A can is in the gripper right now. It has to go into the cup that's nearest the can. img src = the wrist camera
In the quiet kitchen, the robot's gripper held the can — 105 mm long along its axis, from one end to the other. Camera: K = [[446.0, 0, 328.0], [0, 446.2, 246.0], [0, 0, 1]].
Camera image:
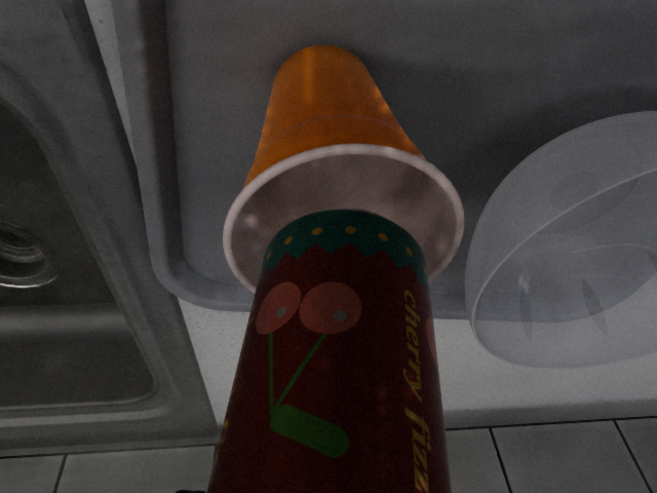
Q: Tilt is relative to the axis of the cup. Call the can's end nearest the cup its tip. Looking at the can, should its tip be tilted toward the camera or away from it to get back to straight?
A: toward

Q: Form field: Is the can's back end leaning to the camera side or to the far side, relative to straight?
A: The back end leans 3° to the camera side.

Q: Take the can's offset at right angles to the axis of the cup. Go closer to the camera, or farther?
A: Farther.

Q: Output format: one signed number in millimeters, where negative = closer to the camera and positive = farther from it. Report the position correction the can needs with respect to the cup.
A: 4.5

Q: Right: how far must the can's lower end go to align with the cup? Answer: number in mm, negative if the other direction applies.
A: +0.1

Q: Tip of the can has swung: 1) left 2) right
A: 2

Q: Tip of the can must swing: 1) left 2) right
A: 1

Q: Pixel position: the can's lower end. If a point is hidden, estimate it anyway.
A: (345, 254)

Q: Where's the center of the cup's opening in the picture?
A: (344, 247)

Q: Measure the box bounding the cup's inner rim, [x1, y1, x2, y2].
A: [231, 156, 456, 311]

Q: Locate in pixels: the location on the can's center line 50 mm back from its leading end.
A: (337, 381)

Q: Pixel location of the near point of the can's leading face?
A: (338, 204)

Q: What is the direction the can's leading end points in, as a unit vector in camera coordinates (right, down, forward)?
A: [0.08, -0.71, 0.70]

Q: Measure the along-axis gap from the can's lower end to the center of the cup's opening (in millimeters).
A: 7.3 mm

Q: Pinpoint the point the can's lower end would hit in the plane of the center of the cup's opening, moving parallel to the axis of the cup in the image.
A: (343, 239)
